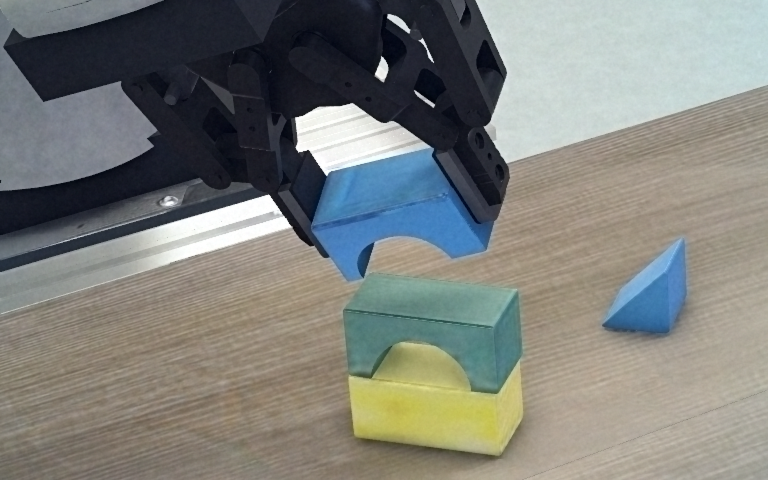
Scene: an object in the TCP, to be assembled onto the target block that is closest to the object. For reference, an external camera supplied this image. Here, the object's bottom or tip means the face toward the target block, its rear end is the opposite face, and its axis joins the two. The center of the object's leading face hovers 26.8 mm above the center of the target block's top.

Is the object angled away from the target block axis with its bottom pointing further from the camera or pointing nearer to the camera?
Further

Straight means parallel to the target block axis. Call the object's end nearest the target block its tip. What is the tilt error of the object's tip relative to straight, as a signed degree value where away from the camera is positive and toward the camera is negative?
+10°

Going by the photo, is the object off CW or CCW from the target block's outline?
It's off 2° CCW.

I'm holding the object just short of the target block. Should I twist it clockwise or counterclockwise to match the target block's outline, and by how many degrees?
Clockwise, 2 degrees.
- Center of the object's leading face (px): [424, 237]
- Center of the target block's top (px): [430, 298]
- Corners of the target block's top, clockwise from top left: [368, 270], [519, 287], [494, 328], [341, 309]
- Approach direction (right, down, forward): [0.08, 0.87, 0.49]
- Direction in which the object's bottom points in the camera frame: [0.49, 0.66, 0.57]
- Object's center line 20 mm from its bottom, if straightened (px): [421, 190]
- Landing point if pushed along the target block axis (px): [429, 298]
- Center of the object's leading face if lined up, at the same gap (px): [425, 237]
